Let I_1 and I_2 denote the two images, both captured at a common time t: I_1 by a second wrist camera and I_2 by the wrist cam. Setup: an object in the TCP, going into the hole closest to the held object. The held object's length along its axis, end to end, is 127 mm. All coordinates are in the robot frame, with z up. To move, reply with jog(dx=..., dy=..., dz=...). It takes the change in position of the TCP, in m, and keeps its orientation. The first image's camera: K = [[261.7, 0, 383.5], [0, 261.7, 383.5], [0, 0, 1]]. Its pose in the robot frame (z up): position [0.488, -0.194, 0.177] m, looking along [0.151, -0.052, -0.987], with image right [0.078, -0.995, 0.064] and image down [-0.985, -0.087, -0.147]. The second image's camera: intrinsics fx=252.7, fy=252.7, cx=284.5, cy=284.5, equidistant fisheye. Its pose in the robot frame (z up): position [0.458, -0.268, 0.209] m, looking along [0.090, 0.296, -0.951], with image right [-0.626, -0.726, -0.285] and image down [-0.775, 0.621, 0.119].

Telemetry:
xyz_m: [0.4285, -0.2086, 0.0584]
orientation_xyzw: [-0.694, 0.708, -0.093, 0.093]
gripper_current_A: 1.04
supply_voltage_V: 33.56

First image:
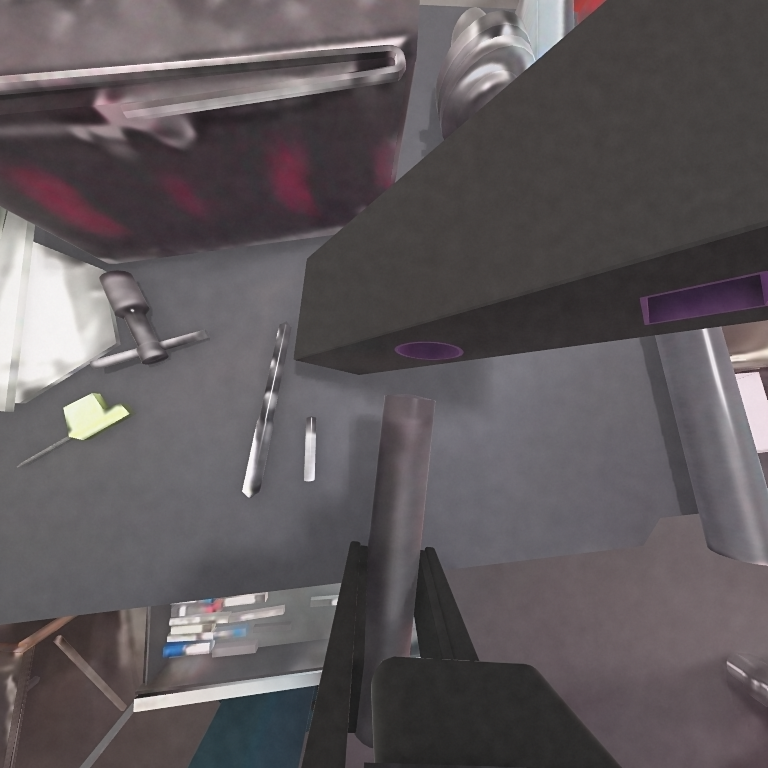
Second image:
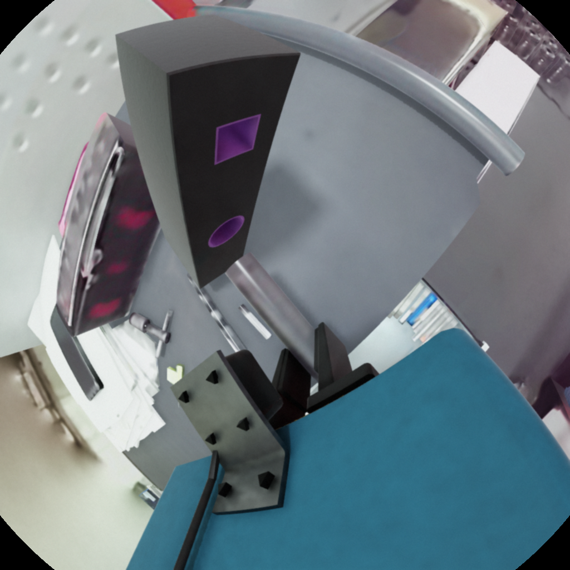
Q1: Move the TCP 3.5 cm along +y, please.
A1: jog(dx=0.0000, dy=0.0350, dz=0.0000)

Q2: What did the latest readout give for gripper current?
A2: 1.04 A
